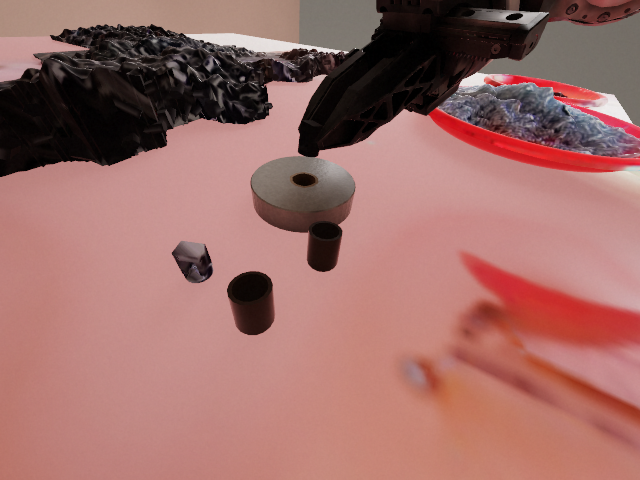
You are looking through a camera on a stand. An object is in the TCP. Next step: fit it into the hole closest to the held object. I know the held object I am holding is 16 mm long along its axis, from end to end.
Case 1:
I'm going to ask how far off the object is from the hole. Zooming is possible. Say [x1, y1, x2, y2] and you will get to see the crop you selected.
[250, 120, 350, 220]
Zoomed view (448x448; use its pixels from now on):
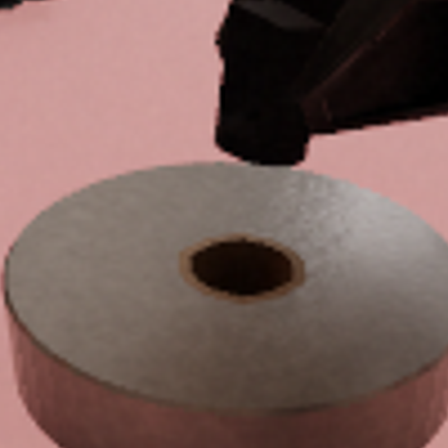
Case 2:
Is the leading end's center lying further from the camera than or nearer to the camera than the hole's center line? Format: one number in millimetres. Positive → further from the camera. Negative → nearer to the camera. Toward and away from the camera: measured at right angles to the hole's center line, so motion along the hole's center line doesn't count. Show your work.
Leading end at (259, 152), hole at (242, 266)
Gap along the axis ≈ 15.2 mm
Pushed straight in, it lands at (254, 261)
Its miss has a component of 6.0 px further from the camera
Scale that way ≈ 3.93 px/mm
Offset = 6.0 / 3.93 = 1.5 mm
Answer: 1.5
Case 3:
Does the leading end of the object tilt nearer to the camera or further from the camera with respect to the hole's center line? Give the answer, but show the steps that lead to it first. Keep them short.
If it were straight, the object would be seen about 65° from end-on
It's seen about 71° from end-on
Its tail end leans 71 - 65 = 6° further from the camera, so its leading end points nearer to the camera
Answer: Nearer
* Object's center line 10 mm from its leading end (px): (272, 68)
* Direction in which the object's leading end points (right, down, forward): [-0.18, 0.76, 0.62]
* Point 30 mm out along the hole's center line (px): (249, 31)
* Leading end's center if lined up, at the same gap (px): (245, 157)
